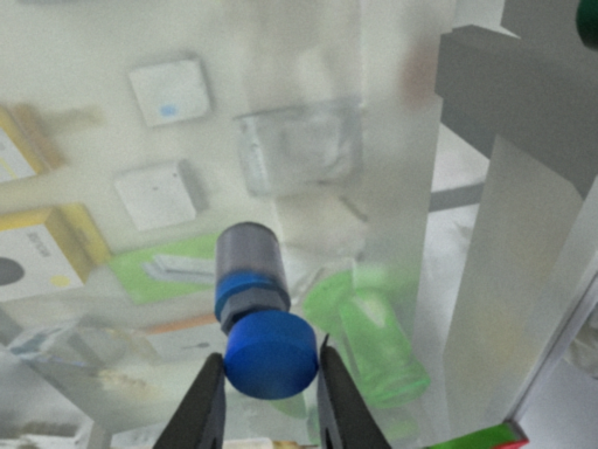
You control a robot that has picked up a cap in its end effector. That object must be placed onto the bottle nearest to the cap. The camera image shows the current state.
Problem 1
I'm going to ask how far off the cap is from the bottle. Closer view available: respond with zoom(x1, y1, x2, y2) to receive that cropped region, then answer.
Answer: zoom(210, 240, 380, 410)
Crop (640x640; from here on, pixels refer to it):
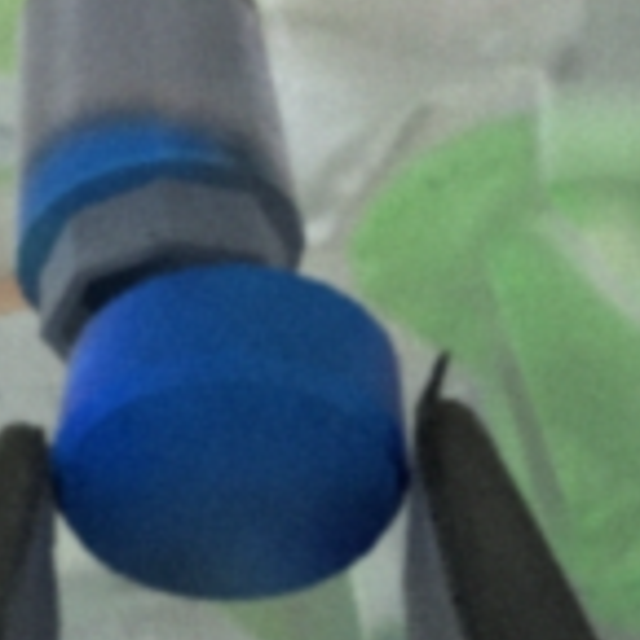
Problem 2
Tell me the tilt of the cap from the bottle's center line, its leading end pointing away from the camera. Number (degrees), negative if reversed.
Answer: 8
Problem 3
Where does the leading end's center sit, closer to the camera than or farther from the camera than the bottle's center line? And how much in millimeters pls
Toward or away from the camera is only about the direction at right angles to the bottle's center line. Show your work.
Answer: Leading end at [234, 388], bottle at [169, 323]
Gap along the axis ≈ 8.1 mm
Pushed straight on, it lands at [222, 303]
Its miss has a component of 11.3 px closer to the camera
Scale that way ≈ 7.46 px/mm
Offset = 11.3 / 7.46 = 1.5 mm
Answer: 1.5 mm closer
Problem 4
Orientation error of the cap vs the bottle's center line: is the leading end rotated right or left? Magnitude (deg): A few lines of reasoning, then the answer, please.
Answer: Leading end at [234, 388]
10 mm back along its center line: [230, 499]
If it were straight, that would be at [251, 509]
The difference has a component of 20.2 px left
At about 14.17 px/mm, that's 20.2 / 14.17 = 1.4 mm
Its rear end leans asin(1.4 / 10) = 8° that way, so its leading end points right
Answer: 8 degrees right
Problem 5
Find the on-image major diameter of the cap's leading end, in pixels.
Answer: 337
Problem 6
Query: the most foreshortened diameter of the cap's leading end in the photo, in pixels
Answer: 234
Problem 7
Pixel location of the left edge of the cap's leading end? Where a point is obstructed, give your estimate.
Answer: [66, 397]
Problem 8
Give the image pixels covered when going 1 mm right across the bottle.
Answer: 12.3
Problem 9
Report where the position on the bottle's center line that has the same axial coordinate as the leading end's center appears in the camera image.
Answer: [178, 409]
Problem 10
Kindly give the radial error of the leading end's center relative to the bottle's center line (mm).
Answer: 4.7
